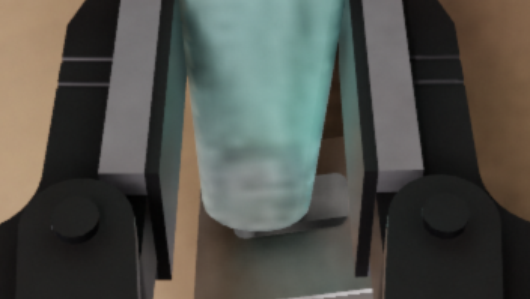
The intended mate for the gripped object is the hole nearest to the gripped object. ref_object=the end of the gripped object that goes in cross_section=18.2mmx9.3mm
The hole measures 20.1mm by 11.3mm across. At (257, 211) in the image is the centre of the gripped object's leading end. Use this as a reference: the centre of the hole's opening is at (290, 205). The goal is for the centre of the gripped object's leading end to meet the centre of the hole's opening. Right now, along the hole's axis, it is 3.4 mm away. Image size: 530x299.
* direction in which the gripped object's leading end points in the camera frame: [-0.06, 0.62, 0.78]
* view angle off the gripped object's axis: 30.8°
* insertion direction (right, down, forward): [0.19, 0.66, 0.73]
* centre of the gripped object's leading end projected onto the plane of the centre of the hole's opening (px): (262, 222)

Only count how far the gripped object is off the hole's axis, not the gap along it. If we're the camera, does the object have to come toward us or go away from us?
away from us

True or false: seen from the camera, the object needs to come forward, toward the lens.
False

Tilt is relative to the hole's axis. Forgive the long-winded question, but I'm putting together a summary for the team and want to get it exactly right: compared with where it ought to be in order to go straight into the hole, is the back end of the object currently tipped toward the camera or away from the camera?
Toward

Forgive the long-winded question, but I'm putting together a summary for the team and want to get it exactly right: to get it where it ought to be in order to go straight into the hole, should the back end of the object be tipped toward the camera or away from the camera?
Away

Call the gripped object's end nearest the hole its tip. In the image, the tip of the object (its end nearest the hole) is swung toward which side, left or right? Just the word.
left
